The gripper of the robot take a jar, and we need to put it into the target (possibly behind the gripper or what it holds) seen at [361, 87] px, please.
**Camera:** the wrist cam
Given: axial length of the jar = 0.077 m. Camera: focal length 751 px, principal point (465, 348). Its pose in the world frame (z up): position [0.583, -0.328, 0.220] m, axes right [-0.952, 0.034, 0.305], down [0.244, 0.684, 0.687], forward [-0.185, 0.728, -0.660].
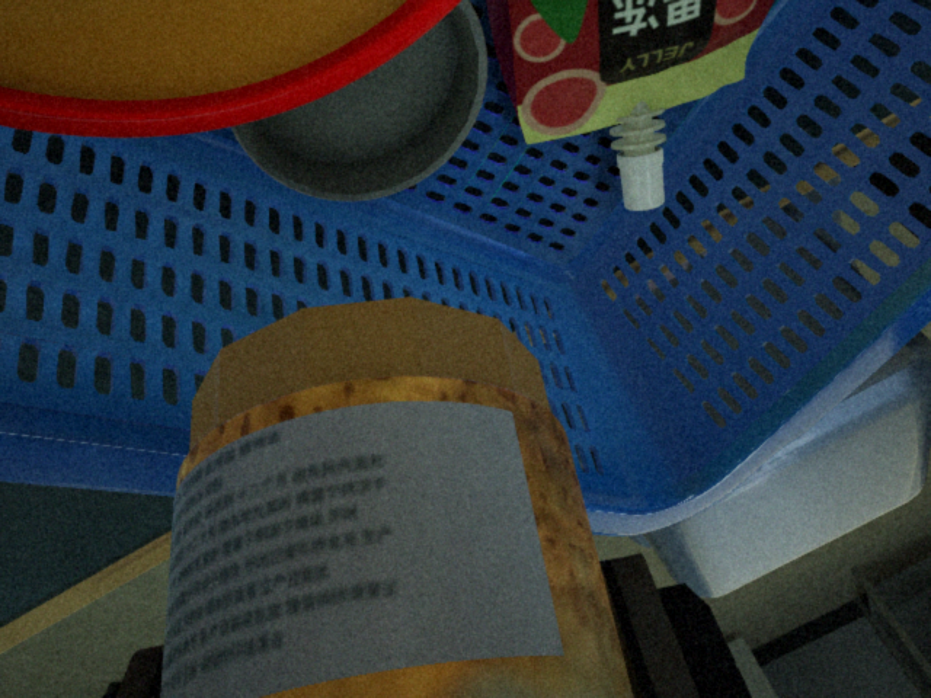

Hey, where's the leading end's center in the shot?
(372, 403)
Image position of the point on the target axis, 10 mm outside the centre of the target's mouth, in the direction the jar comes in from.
(369, 106)
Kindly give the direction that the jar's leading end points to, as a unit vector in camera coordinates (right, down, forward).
[-0.15, -0.82, 0.55]
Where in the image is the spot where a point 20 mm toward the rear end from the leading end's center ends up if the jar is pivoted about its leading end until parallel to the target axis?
(399, 490)
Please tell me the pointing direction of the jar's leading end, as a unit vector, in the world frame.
[-0.16, -0.16, -0.97]
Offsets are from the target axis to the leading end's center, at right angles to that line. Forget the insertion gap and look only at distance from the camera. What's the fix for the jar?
Move it toward the camera.
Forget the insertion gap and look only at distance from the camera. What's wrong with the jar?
Too far from the camera.
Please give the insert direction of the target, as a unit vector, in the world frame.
[0.00, 0.00, -1.00]
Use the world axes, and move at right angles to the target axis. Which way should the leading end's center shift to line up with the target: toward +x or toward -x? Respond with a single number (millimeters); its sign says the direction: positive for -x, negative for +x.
19.8
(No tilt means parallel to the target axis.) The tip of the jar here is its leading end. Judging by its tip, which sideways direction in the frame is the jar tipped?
Right
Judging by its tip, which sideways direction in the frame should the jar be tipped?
Left
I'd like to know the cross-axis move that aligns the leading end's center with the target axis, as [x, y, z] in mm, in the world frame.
[-19.8, -13.7, 0.0]
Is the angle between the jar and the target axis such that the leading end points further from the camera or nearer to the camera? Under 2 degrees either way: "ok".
nearer
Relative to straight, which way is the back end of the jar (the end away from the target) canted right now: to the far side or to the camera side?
Far side
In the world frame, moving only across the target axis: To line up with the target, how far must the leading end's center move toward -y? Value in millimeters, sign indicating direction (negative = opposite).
13.7
